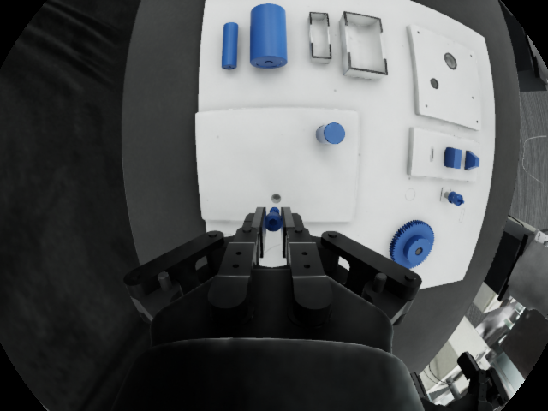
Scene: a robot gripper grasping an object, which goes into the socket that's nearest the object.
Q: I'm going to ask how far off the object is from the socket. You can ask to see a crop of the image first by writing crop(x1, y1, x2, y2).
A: crop(230, 160, 330, 260)
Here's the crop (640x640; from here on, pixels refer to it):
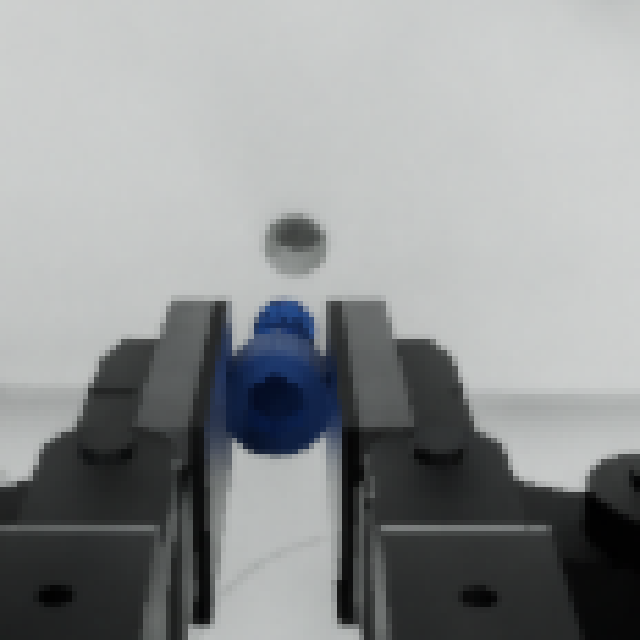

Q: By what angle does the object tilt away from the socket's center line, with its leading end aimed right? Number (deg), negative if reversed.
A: -1

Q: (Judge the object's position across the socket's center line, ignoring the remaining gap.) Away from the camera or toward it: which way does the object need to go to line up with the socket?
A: toward

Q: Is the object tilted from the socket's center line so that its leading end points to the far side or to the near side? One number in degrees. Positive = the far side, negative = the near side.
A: 1
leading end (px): (285, 328)
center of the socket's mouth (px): (294, 246)
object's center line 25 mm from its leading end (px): (277, 396)
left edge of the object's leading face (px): (254, 323)
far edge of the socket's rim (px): (290, 276)
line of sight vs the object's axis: 18°
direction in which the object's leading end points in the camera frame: [0.04, -0.28, 0.96]

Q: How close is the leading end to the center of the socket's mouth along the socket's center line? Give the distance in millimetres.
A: Unclear from this far: about 12 to 33 mm. A closer look would help.
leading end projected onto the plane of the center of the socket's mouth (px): (292, 284)
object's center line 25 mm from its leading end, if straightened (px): (274, 398)
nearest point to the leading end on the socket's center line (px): (288, 287)
